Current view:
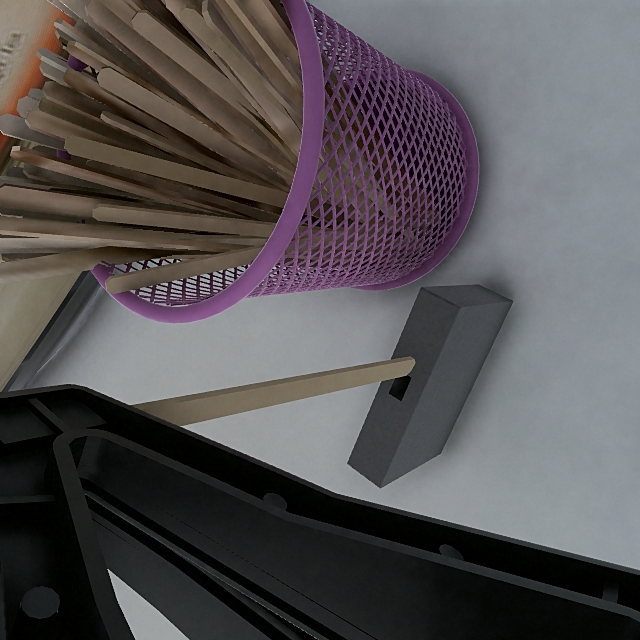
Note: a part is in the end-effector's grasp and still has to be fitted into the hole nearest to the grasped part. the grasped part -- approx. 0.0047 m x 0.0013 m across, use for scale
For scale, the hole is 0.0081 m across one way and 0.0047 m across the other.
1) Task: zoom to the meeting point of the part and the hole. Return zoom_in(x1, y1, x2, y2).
zoom_in(290, 170, 570, 450)
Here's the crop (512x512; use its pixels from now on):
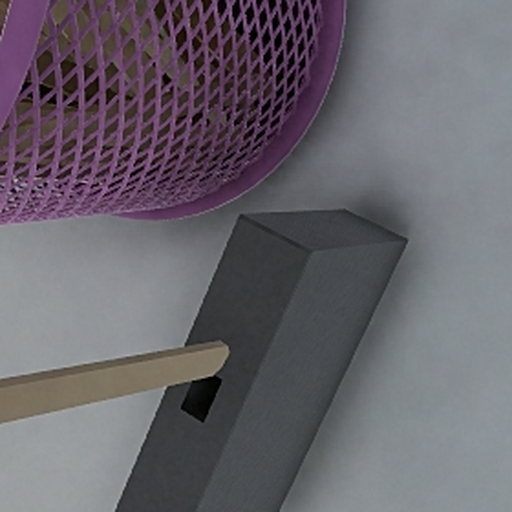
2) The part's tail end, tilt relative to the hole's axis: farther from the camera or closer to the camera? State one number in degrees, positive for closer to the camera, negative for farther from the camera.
-0.7
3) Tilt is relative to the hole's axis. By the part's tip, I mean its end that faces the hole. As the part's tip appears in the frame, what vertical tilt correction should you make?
Tip tilted up
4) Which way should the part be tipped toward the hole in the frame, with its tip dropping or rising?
rising
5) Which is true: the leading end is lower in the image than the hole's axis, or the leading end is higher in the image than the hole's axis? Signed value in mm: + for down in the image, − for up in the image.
-4
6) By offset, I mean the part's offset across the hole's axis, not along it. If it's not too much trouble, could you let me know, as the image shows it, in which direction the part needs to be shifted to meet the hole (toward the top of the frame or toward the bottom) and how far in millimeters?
Toward the bottom of the frame, 4 mm
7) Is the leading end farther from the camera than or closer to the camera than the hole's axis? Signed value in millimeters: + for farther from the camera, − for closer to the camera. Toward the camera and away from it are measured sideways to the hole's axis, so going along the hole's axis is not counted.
-19
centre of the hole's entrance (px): (201, 394)
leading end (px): (221, 357)
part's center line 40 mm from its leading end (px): (32, 395)
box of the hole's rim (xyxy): [180, 365, 222, 423]
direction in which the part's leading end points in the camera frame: [0.60, -0.04, 0.80]
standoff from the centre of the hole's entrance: 24 mm
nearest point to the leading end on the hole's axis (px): (118, 420)
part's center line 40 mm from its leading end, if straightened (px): (40, 406)
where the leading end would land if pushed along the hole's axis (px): (297, 336)
